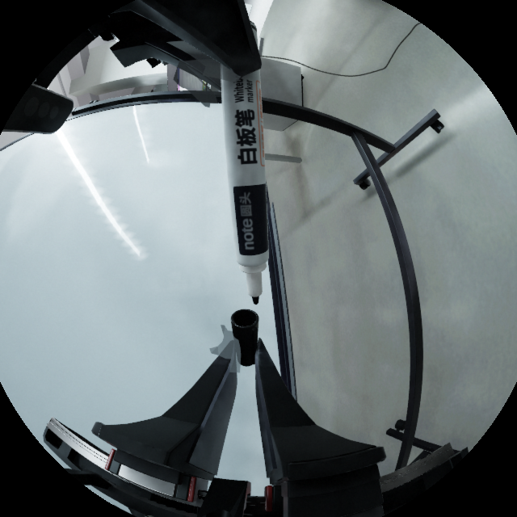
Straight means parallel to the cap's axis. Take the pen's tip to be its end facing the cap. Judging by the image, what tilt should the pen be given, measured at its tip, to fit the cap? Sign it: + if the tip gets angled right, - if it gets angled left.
-4°
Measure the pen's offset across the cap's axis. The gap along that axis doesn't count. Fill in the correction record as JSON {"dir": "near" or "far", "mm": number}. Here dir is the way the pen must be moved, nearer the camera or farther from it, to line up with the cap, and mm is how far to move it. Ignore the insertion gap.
{"dir": "near", "mm": 7}
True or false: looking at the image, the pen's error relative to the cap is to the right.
True
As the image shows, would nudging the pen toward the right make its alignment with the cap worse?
Yes
